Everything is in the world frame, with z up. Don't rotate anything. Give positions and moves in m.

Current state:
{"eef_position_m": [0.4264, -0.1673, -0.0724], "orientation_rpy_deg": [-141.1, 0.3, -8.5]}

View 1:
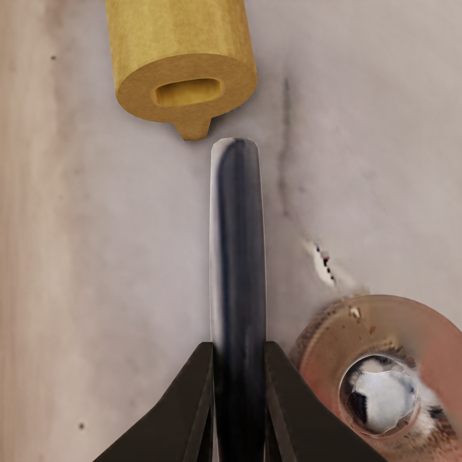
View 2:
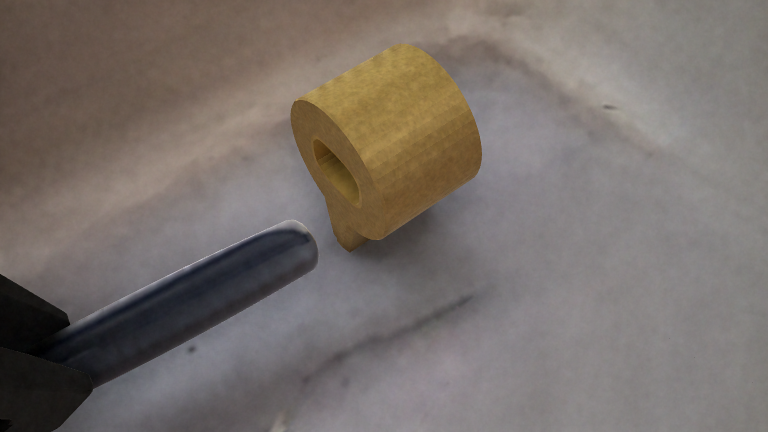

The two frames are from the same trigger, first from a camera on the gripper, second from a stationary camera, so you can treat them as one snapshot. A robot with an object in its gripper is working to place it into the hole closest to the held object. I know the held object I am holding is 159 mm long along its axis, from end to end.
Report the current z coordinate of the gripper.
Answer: -0.0724
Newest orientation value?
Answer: [-141.1, 0.3, -8.5]
